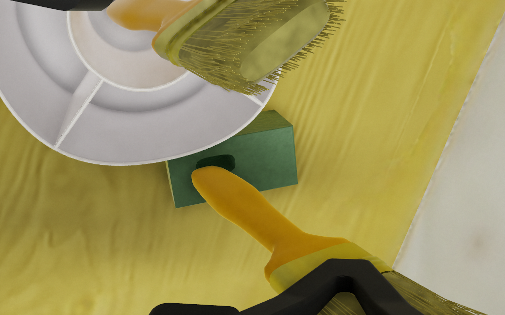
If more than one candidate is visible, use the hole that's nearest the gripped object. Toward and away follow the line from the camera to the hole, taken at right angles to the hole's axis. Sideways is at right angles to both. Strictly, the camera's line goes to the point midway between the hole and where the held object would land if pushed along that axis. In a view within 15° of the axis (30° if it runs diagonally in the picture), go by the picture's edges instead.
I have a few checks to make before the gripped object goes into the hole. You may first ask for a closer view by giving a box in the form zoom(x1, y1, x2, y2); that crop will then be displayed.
zoom(150, 90, 290, 230)
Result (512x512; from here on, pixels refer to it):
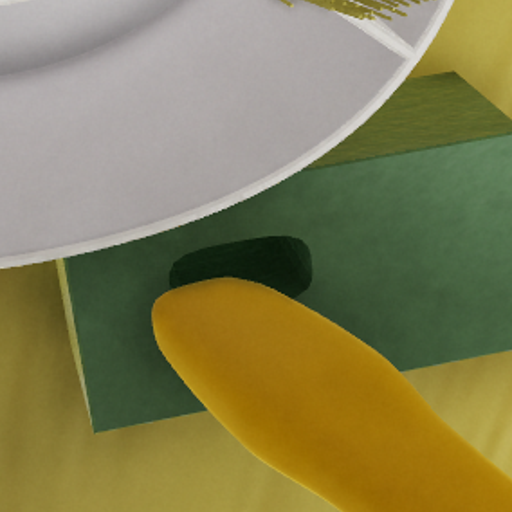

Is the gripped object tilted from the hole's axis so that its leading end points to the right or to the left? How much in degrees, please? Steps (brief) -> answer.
Leading end at (191, 298)
50 mm back along its center line: (327, 412)
If it were straight, that would be at (250, 434)
The difference has a component of 79.3 px to the right
At about 7.92 px/mm, that's 79.3 / 7.92 = 10.0 mm
Its tail end leans asin(10.0 / 50) = 12° that way, so its leading end points to the left
Final answer: 12° left
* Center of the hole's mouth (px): (241, 275)
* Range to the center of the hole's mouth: 30.0 cm
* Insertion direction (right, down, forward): [-0.24, -0.32, 0.92]
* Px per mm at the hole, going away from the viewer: 6.0
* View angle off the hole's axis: 22°
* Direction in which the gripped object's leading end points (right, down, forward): [-0.43, -0.27, 0.86]
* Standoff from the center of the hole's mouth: 7.3 mm
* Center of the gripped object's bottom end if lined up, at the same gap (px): (249, 291)
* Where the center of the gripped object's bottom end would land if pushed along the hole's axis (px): (183, 282)
